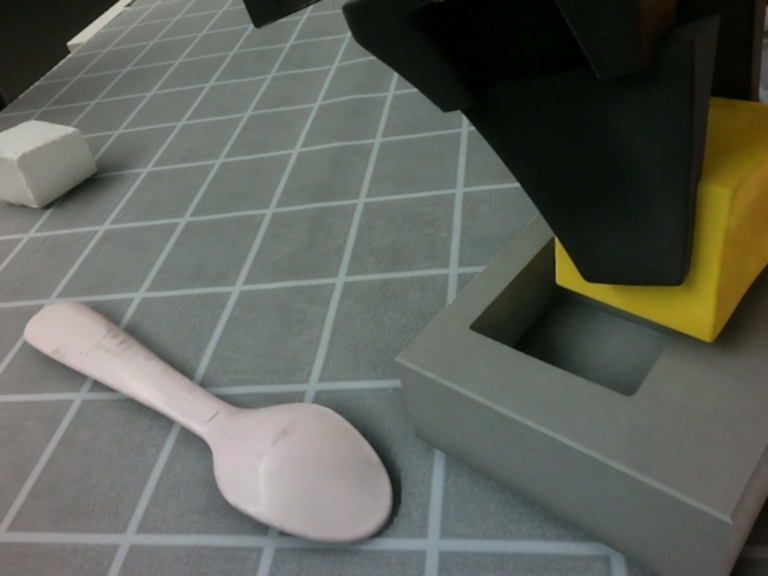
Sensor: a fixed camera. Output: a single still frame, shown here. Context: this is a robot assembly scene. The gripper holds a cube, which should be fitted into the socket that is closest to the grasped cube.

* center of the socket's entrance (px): [586, 306]
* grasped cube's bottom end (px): [664, 271]
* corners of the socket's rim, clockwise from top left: [552, 236], [710, 281], [631, 398], [465, 329]
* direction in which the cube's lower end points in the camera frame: [0.16, 0.78, 0.60]
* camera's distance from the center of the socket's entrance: 16.1 cm
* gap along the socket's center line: 4 mm
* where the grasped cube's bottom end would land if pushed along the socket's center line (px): [663, 286]
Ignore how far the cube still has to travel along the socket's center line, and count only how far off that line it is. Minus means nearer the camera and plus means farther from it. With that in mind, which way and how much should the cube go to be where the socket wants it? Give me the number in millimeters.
-8 mm
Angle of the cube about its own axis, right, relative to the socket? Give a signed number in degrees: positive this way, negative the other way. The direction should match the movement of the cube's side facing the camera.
-3
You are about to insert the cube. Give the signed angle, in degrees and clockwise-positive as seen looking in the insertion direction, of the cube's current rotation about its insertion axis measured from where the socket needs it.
+3°
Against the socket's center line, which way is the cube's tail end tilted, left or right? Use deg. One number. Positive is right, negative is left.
2
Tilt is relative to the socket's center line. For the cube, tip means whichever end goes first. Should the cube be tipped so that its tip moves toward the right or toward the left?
Its tip should move toward the right.
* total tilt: 4 deg
